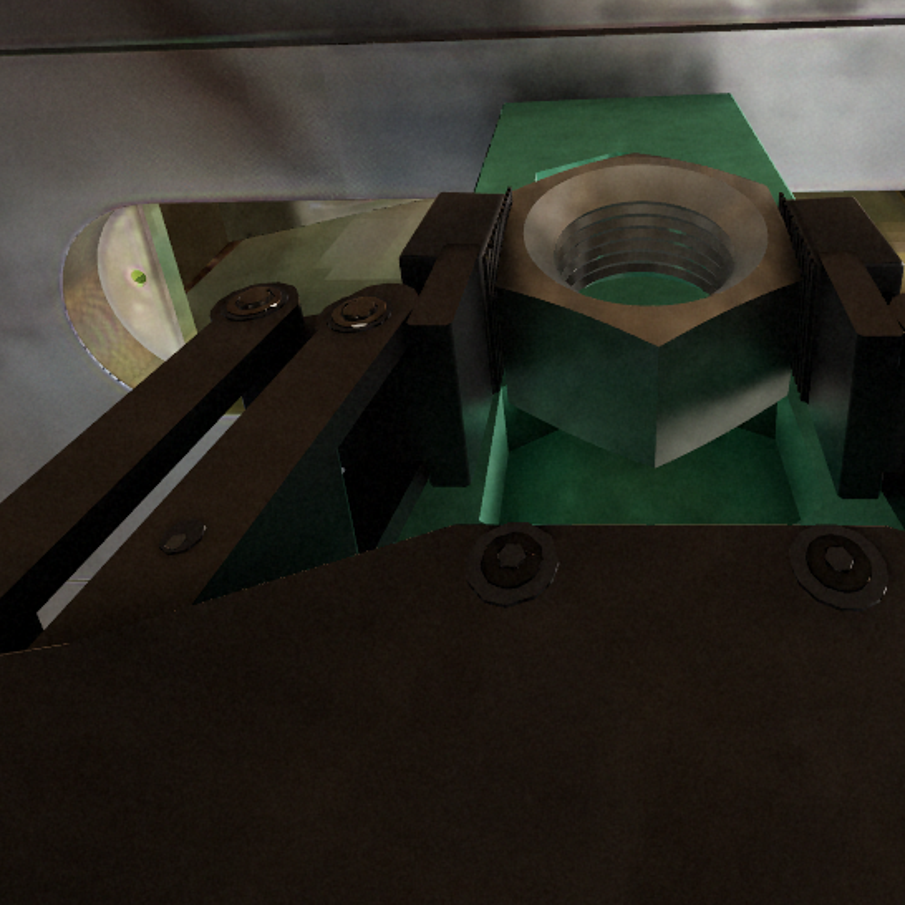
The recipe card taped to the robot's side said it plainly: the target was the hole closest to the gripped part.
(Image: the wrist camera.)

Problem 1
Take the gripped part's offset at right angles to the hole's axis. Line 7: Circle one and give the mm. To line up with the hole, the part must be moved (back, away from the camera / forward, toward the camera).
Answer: Forward, toward the camera, 8.8 mm

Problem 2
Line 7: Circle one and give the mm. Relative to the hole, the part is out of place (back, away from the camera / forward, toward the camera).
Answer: Back, away from the camera, 8.8 mm

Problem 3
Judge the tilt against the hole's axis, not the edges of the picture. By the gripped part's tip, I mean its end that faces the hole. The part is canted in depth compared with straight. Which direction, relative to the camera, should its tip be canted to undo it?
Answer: Toward the camera

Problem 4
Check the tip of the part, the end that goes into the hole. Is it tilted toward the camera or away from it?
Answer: Away from it

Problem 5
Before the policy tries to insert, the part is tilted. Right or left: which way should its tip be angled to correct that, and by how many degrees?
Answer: Right, 2 degrees
